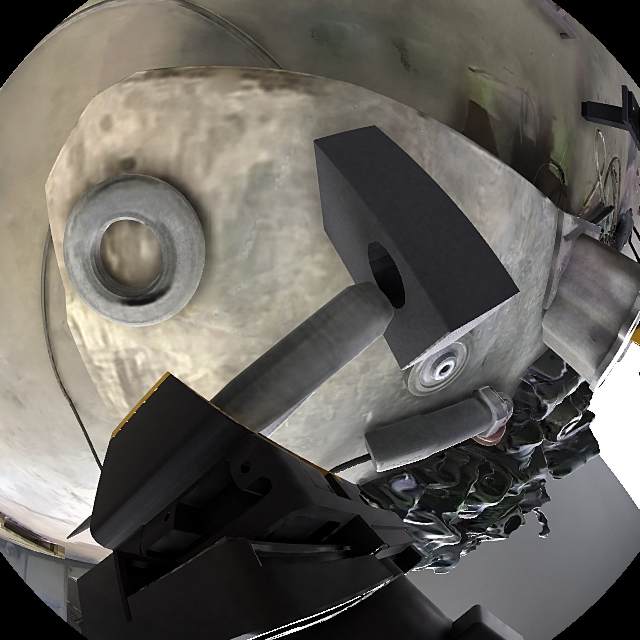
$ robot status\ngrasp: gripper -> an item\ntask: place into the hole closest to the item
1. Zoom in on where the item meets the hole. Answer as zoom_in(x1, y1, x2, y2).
zoom_in(170, 190, 470, 490)
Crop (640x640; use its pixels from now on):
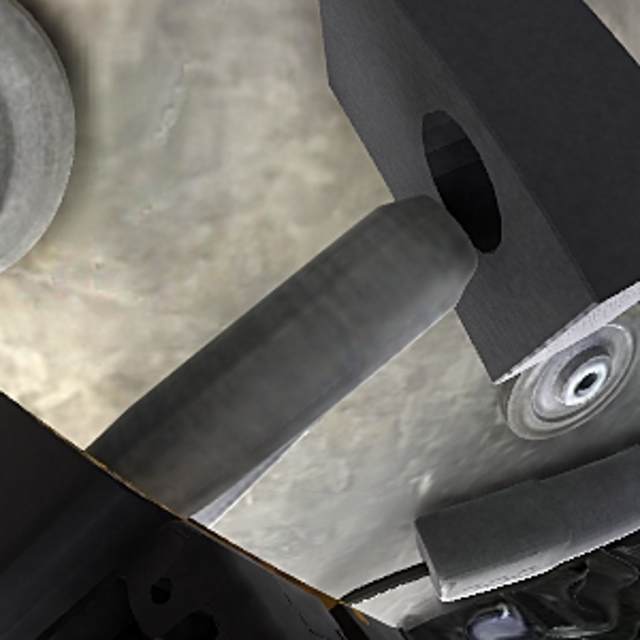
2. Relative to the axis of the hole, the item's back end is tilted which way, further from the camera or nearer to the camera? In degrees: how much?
1° nearer
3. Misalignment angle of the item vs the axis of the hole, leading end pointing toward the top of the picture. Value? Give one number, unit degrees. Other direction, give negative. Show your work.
Leading end at [446, 230]
50 mm back along its center line: [240, 399]
If it were straight, that would be at [203, 339]
The difference has a component of 70.1 px toward the bottom of the picture
At about 5.39 px/mm, that's 70.1 / 5.39 = 13.0 mm
Its back end leans asin(13.0 / 50) = 15° that way, so its leading end points toward the top of the picture
Final answer: +15
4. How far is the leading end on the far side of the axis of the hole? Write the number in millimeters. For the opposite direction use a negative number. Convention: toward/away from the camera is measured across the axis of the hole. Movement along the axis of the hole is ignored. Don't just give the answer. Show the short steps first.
Leading end at [446, 230], hole at [459, 182]
Gap along the axis ≈ 4.9 mm
Pushed straight in, it lands at [468, 221]
Its miss has a component of 7.6 px further from the camera
Scale that way ≈ 1.76 px/mm
Offset = 7.6 / 1.76 = 4.3 mm
Final answer: +4.3
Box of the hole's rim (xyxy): [422, 108, 501, 253]
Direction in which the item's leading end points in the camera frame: [0.77, -0.63, 0.08]
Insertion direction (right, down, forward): [0.91, -0.41, 0.06]
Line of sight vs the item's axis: 73°
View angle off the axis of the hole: 70°
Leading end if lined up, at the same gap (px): [436, 191]
